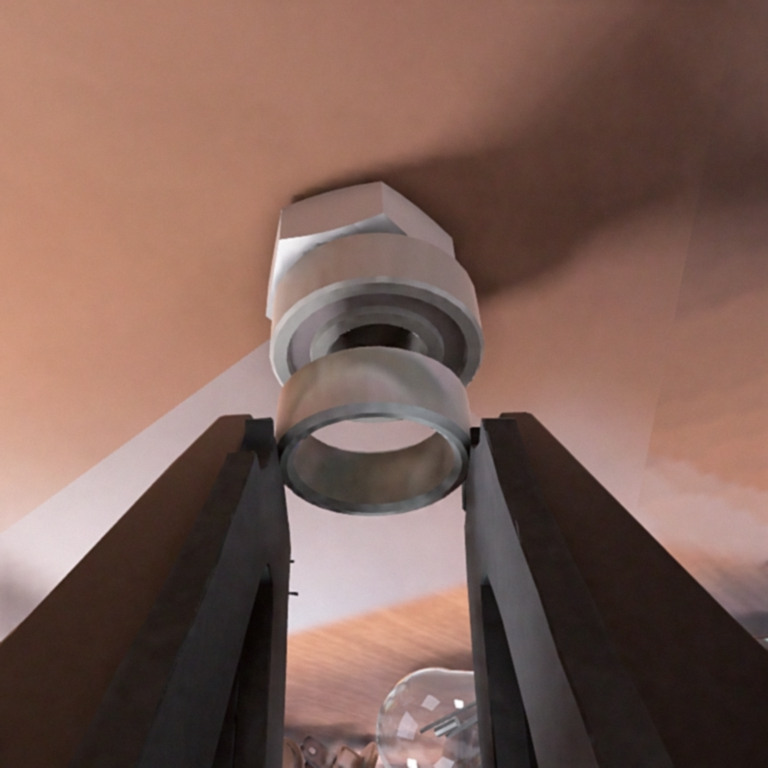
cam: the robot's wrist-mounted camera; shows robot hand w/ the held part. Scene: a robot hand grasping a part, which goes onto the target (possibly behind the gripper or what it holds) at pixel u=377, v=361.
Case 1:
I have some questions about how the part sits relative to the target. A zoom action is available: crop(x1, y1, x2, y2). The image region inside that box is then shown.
crop(150, 160, 620, 630)
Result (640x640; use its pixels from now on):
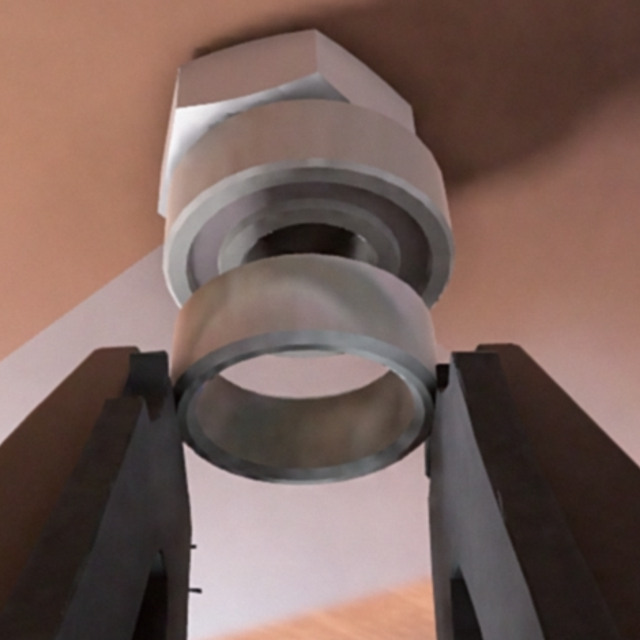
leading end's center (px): [303, 334]
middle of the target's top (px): [309, 274]
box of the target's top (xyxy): [164, 163, 455, 362]
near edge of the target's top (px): [307, 162]
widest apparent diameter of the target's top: 292 px
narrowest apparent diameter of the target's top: 198 px
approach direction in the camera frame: [-0.02, -0.76, 0.65]
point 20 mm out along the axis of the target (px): [315, 517]
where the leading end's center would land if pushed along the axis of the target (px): [302, 261]

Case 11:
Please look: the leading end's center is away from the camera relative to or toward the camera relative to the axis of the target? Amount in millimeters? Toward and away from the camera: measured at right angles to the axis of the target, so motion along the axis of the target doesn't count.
toward, 1.4 mm

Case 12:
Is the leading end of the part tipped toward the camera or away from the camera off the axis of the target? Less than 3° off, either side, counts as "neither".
neither

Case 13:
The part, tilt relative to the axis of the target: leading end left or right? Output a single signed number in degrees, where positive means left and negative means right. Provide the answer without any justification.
0.2
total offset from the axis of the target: 1.5 mm
